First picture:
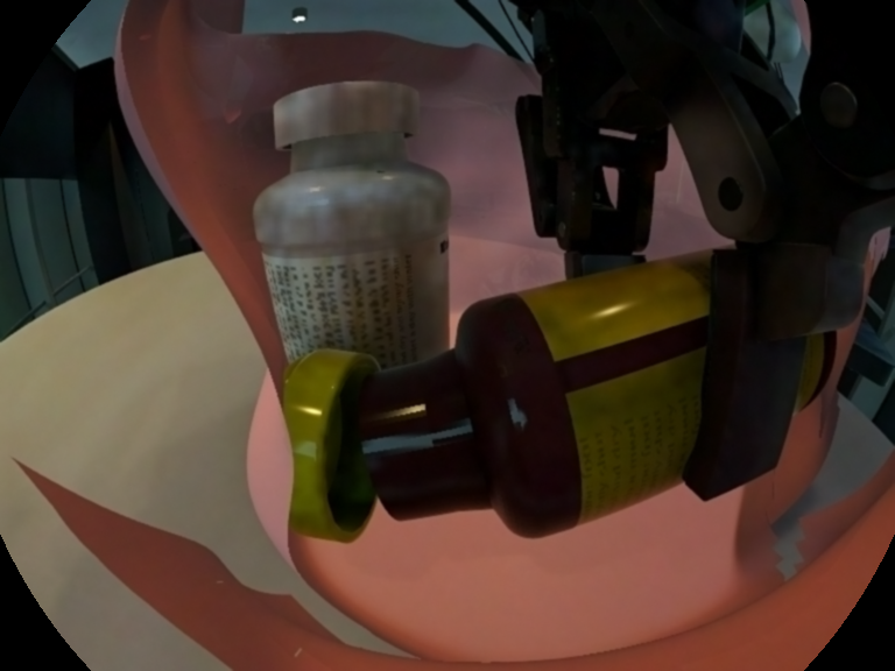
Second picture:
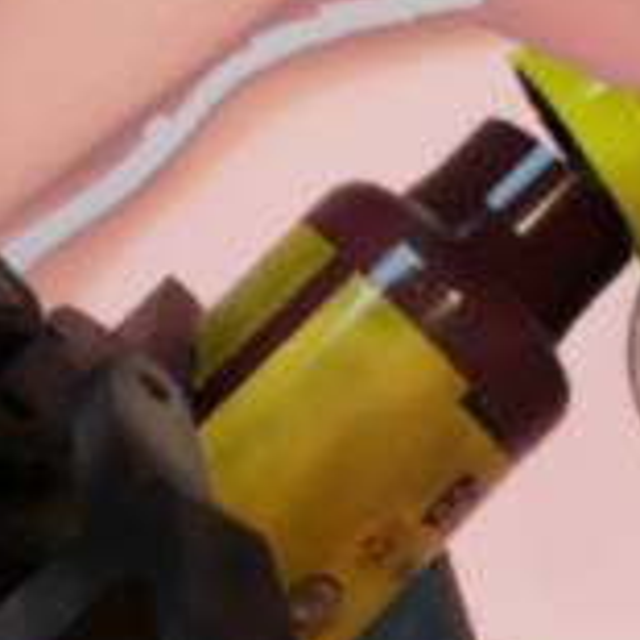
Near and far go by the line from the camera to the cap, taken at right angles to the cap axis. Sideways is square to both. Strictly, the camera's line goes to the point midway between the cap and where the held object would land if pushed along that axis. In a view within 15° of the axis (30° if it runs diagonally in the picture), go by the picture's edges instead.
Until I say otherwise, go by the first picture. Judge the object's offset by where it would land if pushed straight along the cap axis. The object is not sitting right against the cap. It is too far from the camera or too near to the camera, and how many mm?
Too far from the camera, by 1 mm.
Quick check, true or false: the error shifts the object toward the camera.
False
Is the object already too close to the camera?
No
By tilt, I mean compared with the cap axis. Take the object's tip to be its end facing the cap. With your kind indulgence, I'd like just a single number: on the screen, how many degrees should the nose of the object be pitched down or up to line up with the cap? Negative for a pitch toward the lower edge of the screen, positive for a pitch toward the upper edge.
+17°
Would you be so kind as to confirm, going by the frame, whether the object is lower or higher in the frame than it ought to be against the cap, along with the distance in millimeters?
Higher, 1 mm
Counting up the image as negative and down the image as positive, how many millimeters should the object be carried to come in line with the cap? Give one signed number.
+1 mm
